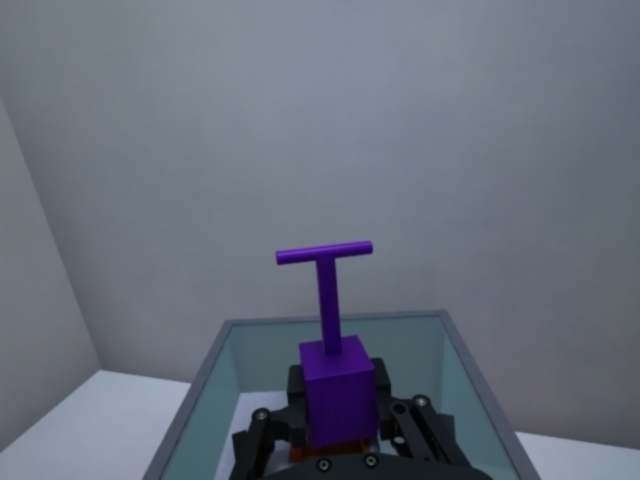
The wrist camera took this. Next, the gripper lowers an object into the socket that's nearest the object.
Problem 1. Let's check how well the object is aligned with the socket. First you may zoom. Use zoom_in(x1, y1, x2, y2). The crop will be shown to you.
zoom_in(180, 140, 500, 460)
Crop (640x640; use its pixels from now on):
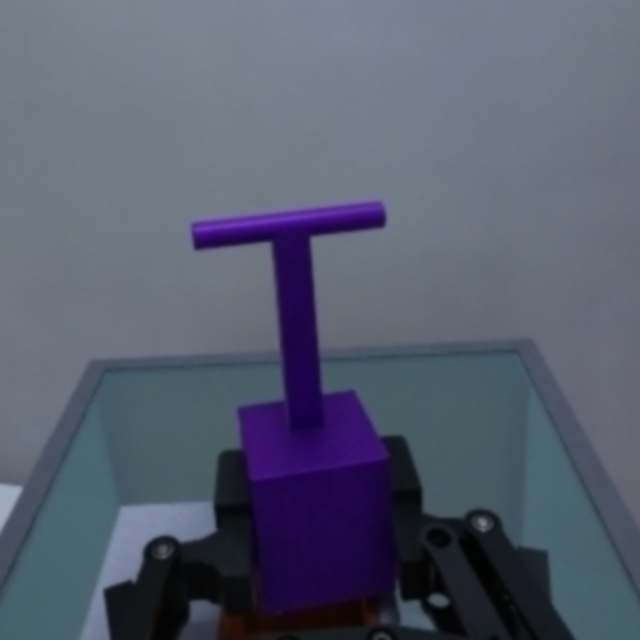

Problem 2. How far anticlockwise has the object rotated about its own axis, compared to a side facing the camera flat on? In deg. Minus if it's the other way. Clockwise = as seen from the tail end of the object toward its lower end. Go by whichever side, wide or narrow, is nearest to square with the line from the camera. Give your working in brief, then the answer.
Across its lower end, its midline runs from [255, 567] to [377, 545]
Square to the camera, that would run from [255, 560] to [379, 551]
So it's rolled about 8° anticlockwise
Answer: 8

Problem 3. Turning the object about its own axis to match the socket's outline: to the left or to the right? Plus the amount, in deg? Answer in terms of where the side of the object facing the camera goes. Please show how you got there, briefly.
Across its lower end, its midline runs from [255, 567] to [377, 545]
Matched to the socket, that would run from [255, 558] to [380, 553]
So it's rolled about 10° to the right
Answer: 10° left

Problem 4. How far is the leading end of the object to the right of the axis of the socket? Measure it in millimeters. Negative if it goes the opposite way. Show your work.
Lower end at [317, 556], socket at [298, 572]
Gap along the axis ≈ 4.7 mm
Pushed straight in, it lands at [318, 570]
Its miss has a component of 20.2 px to the right
Scale that way ≈ 4.11 px/mm
Offset = 20.2 / 4.11 = 4.9 mm
Answer: 4.9

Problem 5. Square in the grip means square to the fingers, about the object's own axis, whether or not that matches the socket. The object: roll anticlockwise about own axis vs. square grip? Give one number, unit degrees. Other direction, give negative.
7

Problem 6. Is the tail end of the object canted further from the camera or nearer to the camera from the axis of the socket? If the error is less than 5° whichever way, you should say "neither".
further
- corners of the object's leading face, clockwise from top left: [249, 525], [361, 505], [396, 591], [263, 617]
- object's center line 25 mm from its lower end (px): [310, 464]
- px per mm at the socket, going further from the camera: 3.5
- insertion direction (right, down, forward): [0.08, 0.93, 0.35]
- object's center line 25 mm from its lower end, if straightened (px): [310, 473]
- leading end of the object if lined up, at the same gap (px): [297, 558]
